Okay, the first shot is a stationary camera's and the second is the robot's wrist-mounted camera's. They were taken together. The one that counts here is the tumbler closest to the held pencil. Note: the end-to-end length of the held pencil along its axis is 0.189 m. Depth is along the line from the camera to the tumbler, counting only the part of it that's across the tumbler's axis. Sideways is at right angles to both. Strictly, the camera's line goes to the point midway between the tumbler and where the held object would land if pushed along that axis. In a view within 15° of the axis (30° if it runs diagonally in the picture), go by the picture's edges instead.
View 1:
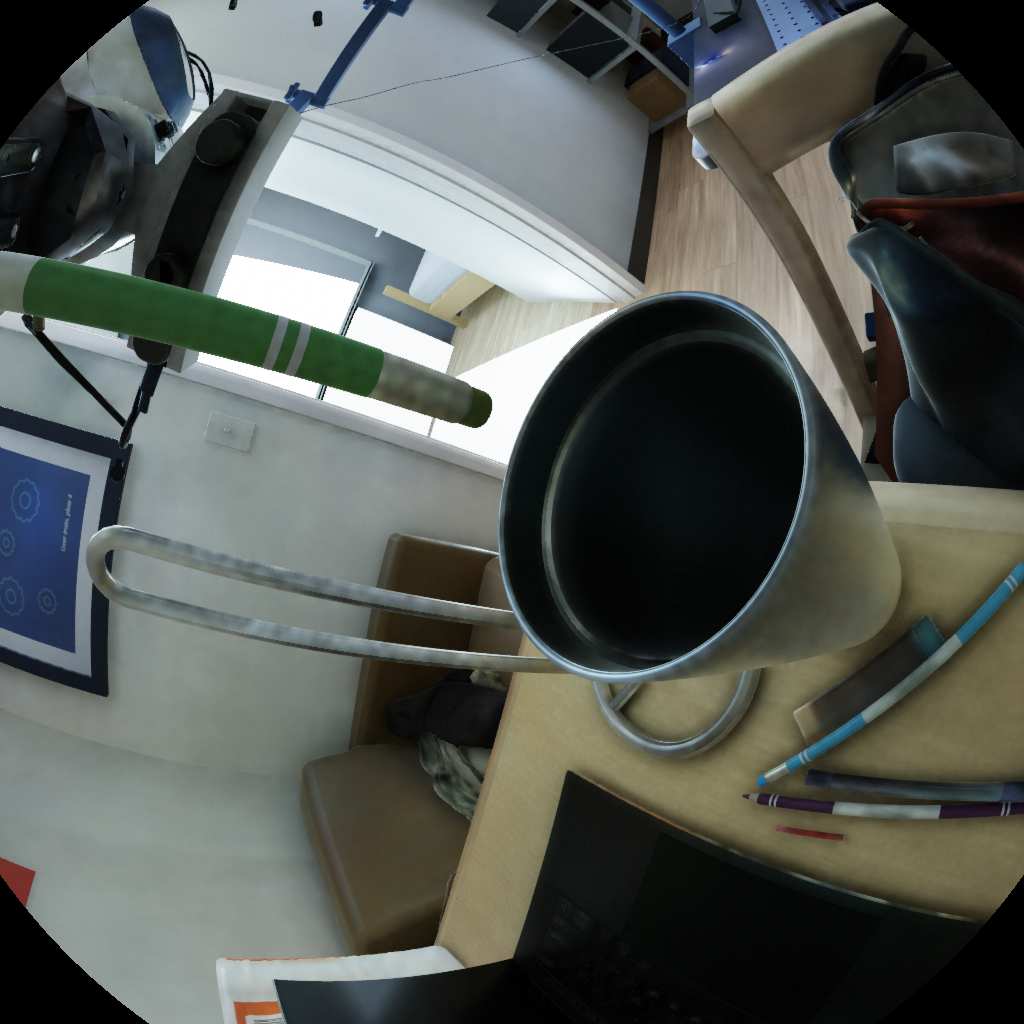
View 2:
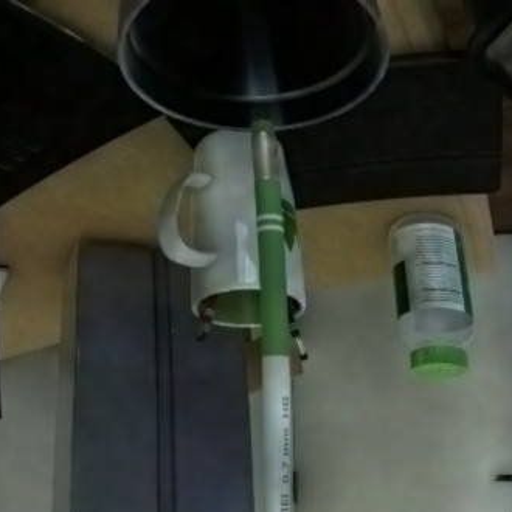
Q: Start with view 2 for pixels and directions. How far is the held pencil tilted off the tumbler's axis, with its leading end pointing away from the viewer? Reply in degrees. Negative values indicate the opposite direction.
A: -9.8
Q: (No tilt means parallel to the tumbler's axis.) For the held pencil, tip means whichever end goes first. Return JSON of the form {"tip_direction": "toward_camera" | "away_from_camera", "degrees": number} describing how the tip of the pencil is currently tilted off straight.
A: {"tip_direction": "toward_camera", "degrees": 9.8}
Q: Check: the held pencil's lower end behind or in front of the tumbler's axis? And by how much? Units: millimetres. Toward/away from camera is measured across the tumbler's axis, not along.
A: In front, 1.5 mm
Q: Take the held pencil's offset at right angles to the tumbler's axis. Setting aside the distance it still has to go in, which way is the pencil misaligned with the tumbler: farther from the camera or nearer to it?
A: Nearer
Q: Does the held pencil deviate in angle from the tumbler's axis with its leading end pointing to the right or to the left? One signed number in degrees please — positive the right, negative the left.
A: 0.9
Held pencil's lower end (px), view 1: (483, 411)
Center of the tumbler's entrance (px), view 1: (611, 467)
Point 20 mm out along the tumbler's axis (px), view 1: (528, 431)
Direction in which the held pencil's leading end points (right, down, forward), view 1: [0.74, 0.15, 0.65]
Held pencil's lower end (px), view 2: (262, 123)
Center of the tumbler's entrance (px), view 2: (254, 59)
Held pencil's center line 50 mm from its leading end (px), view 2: (273, 289)
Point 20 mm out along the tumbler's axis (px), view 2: (260, 105)
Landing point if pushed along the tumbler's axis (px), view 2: (254, 55)
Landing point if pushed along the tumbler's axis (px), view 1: (607, 464)
